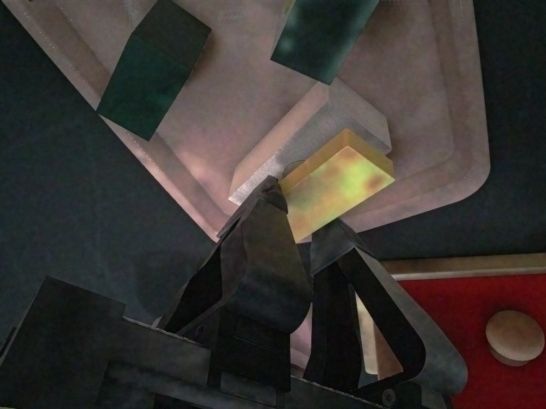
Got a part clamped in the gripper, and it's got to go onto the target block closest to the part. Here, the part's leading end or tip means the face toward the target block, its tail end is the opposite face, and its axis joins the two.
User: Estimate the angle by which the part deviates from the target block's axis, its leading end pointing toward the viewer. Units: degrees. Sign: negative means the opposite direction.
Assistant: +4
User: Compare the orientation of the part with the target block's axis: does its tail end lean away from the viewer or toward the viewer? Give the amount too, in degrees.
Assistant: 4 deg away
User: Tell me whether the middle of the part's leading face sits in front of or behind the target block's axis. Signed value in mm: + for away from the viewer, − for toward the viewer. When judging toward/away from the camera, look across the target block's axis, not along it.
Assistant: -0.3
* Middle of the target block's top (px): (303, 178)
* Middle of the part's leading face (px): (301, 195)
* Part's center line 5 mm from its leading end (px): (301, 204)
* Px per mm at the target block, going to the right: 2.3
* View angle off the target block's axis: 42 deg
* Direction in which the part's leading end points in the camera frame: [0.09, -0.76, 0.64]
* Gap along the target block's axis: 10.9 mm
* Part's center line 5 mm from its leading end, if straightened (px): (301, 204)
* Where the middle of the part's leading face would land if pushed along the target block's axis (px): (302, 178)
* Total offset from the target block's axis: 0.5 mm
